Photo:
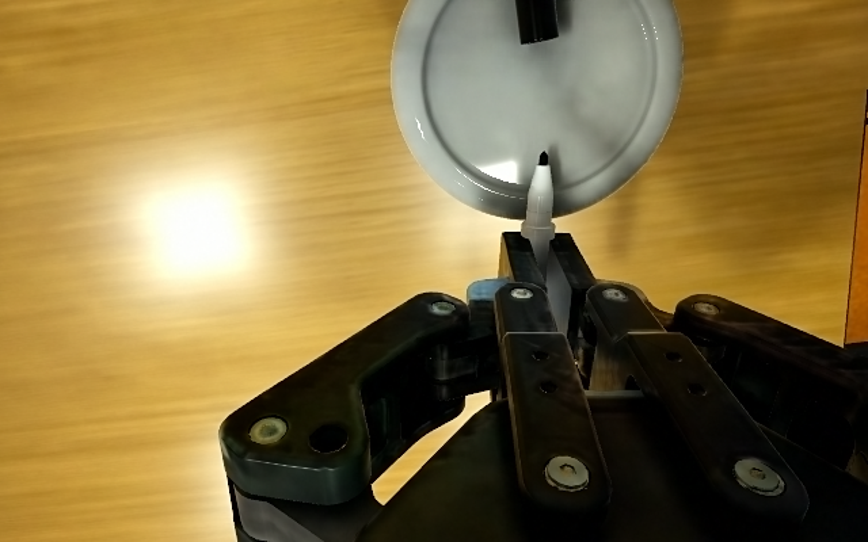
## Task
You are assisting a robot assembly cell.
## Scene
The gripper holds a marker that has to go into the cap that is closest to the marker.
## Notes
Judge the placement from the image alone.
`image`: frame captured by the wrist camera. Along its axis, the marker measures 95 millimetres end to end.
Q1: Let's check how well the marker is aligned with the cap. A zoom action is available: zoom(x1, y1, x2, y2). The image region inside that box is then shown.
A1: zoom(420, 10, 720, 310)
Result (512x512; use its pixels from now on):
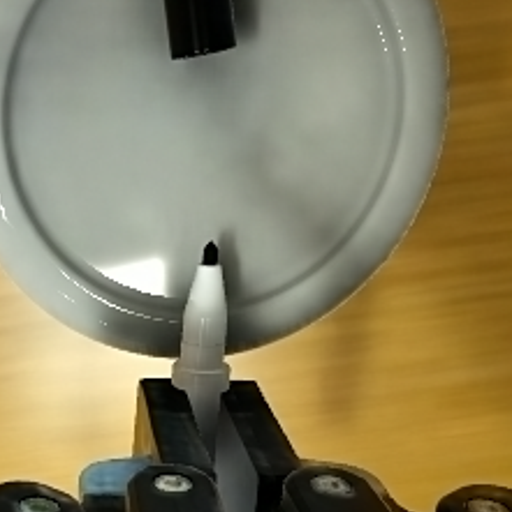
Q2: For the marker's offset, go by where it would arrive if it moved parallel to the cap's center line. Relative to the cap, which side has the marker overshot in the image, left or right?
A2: Left
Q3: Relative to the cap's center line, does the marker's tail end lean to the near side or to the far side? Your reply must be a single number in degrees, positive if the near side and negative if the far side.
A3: -2
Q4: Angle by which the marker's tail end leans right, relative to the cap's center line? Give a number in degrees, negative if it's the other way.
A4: -12
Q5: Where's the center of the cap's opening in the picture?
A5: (203, 54)
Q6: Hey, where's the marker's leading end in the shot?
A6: (211, 239)
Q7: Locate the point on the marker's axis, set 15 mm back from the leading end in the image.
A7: (204, 330)
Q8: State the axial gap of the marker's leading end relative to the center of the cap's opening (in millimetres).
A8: 27.8
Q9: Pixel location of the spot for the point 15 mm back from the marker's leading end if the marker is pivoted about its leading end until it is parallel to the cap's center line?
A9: (223, 329)
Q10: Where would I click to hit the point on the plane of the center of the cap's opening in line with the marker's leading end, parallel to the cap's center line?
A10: (188, 57)
